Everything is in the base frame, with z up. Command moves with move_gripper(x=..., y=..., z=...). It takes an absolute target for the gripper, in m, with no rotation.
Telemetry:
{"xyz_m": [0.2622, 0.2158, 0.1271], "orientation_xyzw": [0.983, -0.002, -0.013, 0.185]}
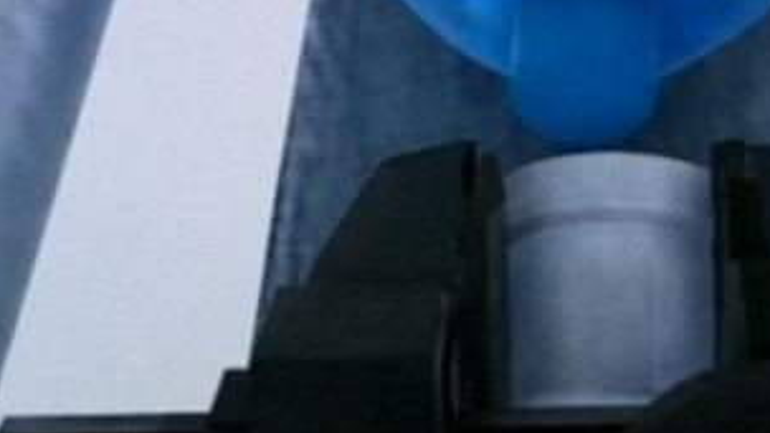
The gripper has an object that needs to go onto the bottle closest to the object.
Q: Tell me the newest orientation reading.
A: [0.983, -0.002, -0.013, 0.185]
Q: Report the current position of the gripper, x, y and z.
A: [0.2622, 0.2158, 0.1271]
